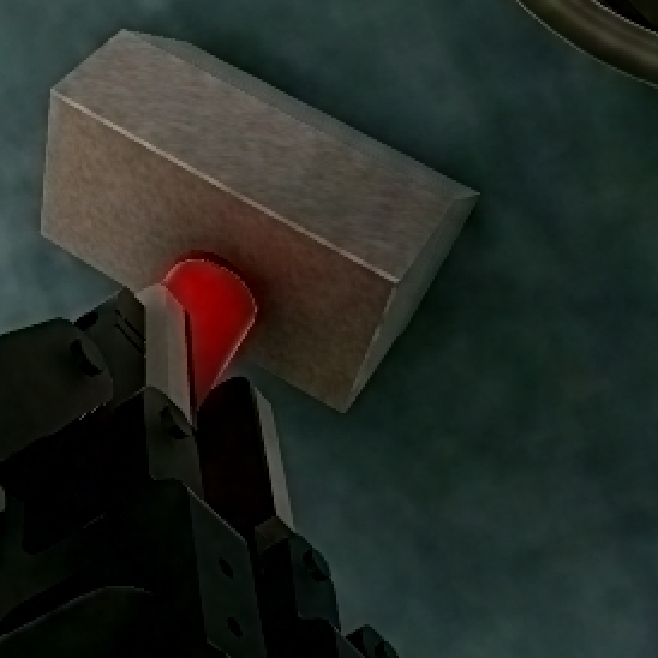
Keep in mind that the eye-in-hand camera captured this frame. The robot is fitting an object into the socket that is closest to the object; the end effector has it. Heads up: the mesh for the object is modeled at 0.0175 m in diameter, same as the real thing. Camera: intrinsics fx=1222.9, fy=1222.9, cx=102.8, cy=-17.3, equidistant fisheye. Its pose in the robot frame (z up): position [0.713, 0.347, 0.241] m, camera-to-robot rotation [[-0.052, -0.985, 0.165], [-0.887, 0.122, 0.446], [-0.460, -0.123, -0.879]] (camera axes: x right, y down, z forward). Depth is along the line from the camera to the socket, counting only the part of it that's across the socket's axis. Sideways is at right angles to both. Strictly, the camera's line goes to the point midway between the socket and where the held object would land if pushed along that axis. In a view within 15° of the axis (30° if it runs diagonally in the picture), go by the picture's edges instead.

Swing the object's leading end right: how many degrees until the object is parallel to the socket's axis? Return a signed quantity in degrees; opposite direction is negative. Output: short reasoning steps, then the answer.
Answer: Leading end at (214, 292)
10 mm back along its center line: (189, 330)
If it were straight, that would be at (184, 327)
The difference has a component of 5.9 px right
At about 5.64 px/mm, that's 5.9 / 5.64 = 1.0 mm
Its rear end leans asin(1.0 / 10) = 6° that way, so its leading end points left
Answer: 6
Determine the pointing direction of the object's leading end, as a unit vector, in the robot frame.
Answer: [0.58, -0.18, -0.79]
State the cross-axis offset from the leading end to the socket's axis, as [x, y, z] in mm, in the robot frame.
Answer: [-0.7, 1.4, -0.9]
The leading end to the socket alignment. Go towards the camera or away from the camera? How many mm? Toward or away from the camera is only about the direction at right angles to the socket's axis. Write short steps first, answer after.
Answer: Leading end at (214, 292), socket at (215, 289)
Gap along the axis ≈ 2.0 mm
Pushed straight in, it lands at (219, 286)
Its miss has a component of 5.7 px towards the camera
Scale that way ≈ 3.25 px/mm
Offset = 5.7 / 3.25 = 1.8 mm
Answer: 1.8 mm away
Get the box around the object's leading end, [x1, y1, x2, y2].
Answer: [171, 256, 257, 327]
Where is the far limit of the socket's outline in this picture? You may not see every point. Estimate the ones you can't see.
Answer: (196, 311)
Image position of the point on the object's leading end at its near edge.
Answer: (234, 269)
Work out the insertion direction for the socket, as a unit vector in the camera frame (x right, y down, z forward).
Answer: [0.58, -0.45, 0.68]
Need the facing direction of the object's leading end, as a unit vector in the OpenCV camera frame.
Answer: [0.49, -0.50, 0.71]
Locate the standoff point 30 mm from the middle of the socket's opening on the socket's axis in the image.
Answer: (120, 396)
